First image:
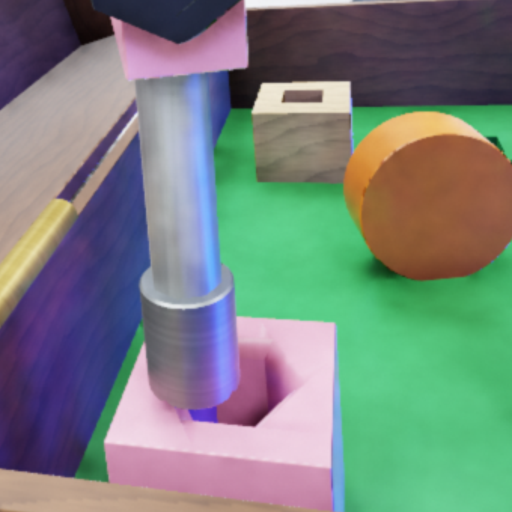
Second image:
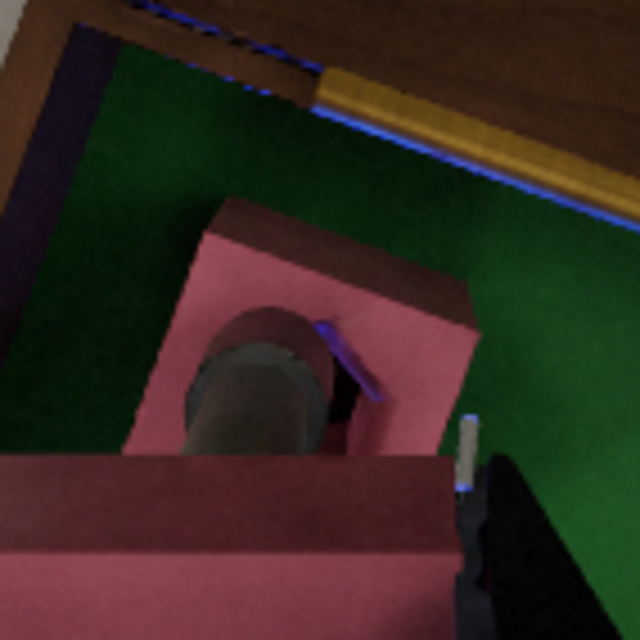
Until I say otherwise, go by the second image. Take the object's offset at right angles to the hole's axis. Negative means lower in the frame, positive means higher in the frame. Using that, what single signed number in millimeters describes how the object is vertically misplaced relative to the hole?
+4.8 mm
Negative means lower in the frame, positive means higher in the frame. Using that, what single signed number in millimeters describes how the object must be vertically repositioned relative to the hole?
-4.8 mm
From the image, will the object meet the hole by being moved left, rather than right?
No
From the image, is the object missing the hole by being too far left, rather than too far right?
Yes
